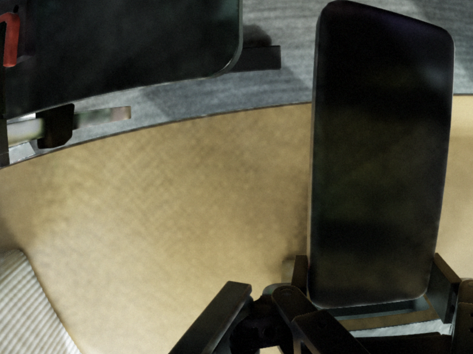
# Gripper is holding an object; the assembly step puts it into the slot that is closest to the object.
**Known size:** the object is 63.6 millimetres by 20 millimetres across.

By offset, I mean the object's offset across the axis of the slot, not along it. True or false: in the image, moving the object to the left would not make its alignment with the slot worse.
False
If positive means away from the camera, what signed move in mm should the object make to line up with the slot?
+9 mm
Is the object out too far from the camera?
No
